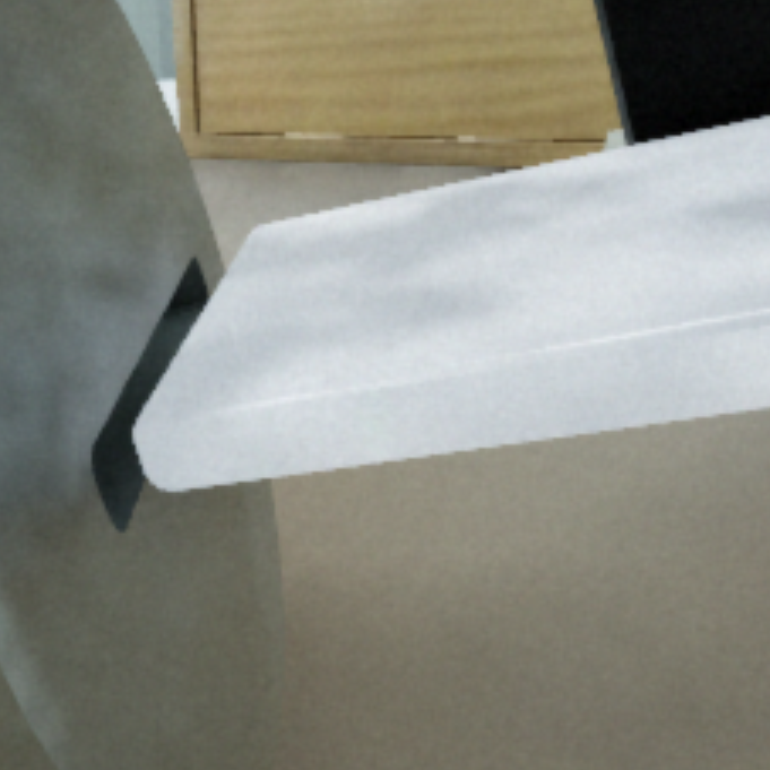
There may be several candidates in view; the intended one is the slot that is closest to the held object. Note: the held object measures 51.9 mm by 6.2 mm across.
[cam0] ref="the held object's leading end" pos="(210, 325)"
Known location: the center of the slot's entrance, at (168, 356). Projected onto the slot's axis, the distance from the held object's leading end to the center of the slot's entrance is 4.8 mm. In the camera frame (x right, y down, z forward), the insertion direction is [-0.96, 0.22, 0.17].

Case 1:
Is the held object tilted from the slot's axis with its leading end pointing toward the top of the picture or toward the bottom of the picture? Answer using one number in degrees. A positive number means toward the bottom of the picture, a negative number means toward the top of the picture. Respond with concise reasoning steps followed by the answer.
Leading end at (210, 325)
30 mm back along its center line: (542, 263)
If it were straight, that would be at (535, 245)
The difference has a component of 18.7 px toward the bottom of the picture
At about 11.59 px/mm, that's 18.7 / 11.59 = 1.6 mm
Its back end leans asin(1.6 / 30) = 3° that way, so its leading end points toward the top of the picture
Answer: -3
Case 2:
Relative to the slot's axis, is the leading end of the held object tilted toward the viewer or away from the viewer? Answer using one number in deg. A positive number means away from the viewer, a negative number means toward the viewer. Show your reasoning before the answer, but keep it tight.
If it were straight, the held object would be seen about 78° from end-on
It's seen about 74° from end-on
Its back end leans 78 - 74 = 4° toward the viewer, so its leading end points away from the viewer
Answer: 4
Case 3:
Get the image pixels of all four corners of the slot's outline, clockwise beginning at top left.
(195, 251), (211, 303), (120, 544), (85, 459)
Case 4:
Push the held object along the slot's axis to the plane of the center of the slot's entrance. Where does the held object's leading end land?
(162, 337)
